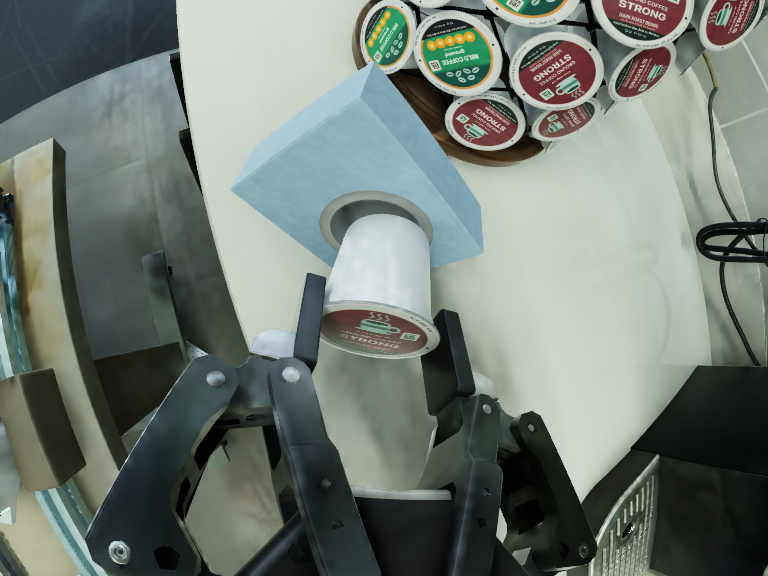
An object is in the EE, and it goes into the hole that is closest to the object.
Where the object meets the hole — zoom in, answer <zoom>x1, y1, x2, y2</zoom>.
<zoom>290, 160, 530, 400</zoom>
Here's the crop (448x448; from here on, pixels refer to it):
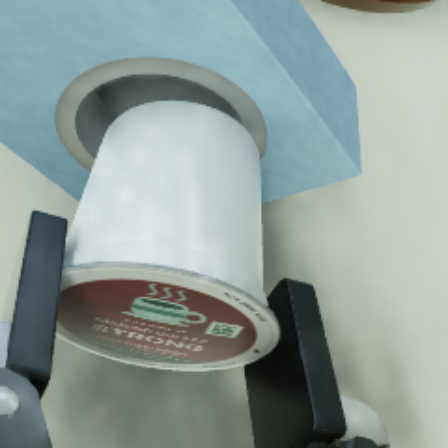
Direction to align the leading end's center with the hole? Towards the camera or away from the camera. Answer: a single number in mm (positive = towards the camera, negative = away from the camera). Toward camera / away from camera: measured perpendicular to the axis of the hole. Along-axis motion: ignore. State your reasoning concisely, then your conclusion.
Leading end at (181, 150), hole at (159, 135)
Gap along the axis ≈ 1.2 mm
Pushed straight in, it lands at (182, 146)
Its miss has a component of 7.4 px away from the camera
Scale that way ≈ 2.72 px/mm
Offset = 7.4 / 2.72 = 2.7 mm
Final answer: 2.7
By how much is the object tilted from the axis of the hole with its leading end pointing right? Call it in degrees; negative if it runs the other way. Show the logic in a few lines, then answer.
Leading end at (181, 150)
30 mm back along its center line: (162, 263)
If it were straight, that would be at (165, 263)
The difference has a component of 2.5 px left
At about 4.81 px/mm, that's 2.5 / 4.81 = 0.5 mm
Its back end leans asin(0.5 / 30) = 1° that way, so its leading end points right
Final answer: 1
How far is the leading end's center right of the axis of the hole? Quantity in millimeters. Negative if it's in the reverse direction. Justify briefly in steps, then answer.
Leading end at (181, 150), hole at (159, 135)
Gap along the axis ≈ 1.2 mm
Pushed straight in, it lands at (182, 146)
Its miss has a component of 24.2 px right
Scale that way ≈ 4.32 px/mm
Offset = 24.2 / 4.32 = 5.6 mm
Final answer: 5.6
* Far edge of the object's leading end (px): (173, 193)
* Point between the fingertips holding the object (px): (163, 272)
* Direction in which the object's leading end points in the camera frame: [0.14, -0.85, 0.50]
